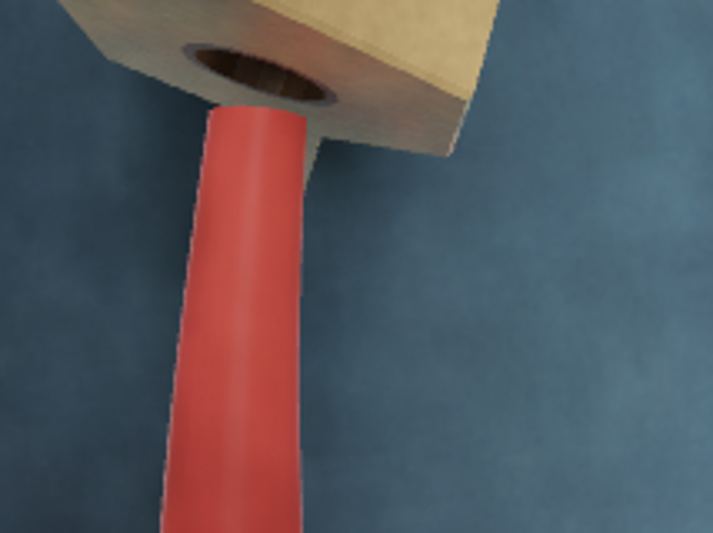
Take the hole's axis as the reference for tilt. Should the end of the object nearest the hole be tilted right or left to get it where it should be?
right
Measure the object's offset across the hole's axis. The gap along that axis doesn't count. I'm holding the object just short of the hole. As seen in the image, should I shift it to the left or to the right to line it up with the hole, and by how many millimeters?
To the left, 0.9 mm
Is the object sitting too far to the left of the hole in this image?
No
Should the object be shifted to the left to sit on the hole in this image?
Yes
